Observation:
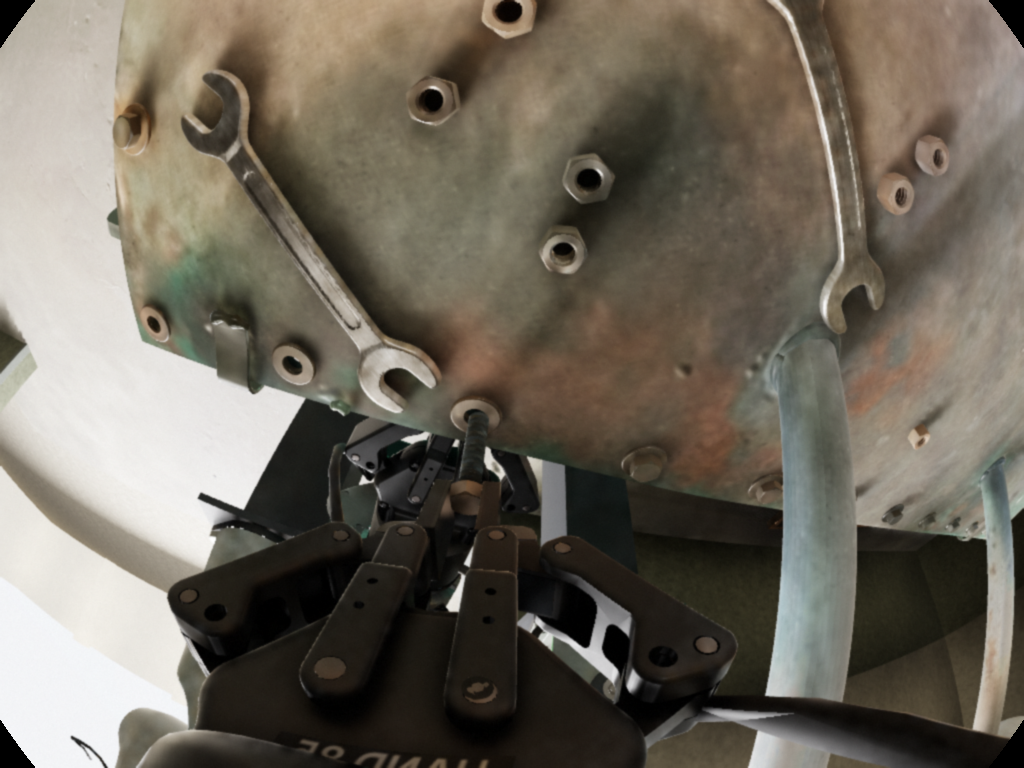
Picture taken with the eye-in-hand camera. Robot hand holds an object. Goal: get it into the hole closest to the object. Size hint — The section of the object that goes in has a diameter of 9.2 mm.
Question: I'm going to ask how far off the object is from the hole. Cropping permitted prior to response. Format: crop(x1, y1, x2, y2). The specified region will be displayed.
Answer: crop(420, 380, 530, 490)
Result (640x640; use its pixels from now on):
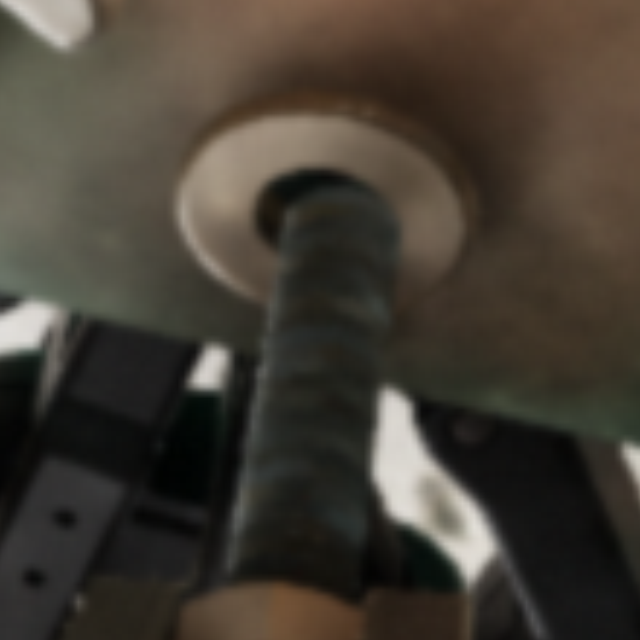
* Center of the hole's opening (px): (323, 218)
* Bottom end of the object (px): (344, 222)
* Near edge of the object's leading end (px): (352, 179)
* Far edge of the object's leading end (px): (337, 263)
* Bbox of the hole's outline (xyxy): [253, 166, 394, 269]
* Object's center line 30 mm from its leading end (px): (299, 529)
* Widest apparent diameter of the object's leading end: 118 px
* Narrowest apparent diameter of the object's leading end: 82 px
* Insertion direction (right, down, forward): [0.06, -0.63, 0.78]
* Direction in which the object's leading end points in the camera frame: [0.05, -0.64, 0.77]

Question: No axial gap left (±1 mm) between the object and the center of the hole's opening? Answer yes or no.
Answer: No
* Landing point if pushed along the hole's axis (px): (348, 197)
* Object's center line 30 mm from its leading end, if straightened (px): (292, 523)
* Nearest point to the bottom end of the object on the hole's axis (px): (319, 243)

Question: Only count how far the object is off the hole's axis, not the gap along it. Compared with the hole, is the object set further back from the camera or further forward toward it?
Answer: Further forward

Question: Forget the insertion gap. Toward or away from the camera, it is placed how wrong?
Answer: Too much toward the camera

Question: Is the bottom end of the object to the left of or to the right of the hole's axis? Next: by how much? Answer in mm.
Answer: Right, 2 mm

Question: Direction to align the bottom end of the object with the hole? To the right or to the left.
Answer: Left

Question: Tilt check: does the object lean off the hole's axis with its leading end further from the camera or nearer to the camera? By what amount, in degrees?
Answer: Nearer, 1.0°
